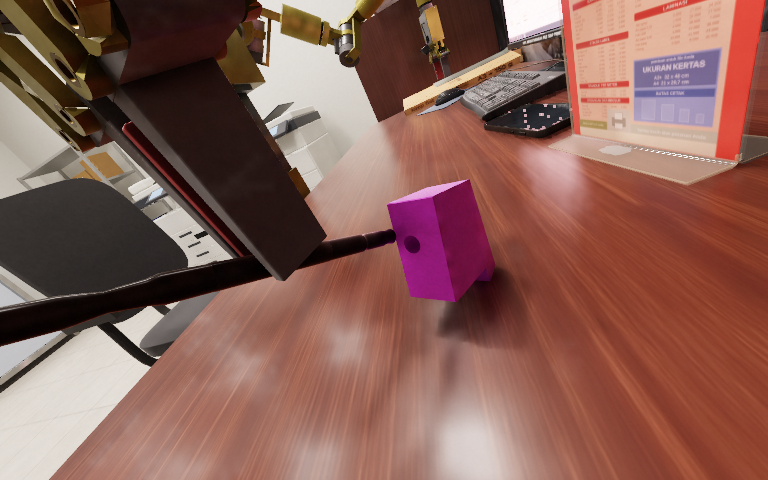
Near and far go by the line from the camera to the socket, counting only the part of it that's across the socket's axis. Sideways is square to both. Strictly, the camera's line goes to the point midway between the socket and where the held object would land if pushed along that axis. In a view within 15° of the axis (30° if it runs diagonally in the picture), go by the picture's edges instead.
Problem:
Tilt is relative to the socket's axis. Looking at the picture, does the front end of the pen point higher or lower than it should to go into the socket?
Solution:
lower
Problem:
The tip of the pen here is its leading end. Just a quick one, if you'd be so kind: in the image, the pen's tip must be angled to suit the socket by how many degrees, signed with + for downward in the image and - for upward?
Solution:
-10°
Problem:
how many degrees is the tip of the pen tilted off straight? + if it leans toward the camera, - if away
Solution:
-5°
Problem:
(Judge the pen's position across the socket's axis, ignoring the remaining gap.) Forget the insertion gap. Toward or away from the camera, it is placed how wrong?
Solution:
Too far away from the camera
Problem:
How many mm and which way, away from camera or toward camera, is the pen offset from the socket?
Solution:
6.5 mm away from the camera.
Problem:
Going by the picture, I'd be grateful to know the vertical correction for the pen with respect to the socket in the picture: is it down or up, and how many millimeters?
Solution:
Down, 9.7 mm
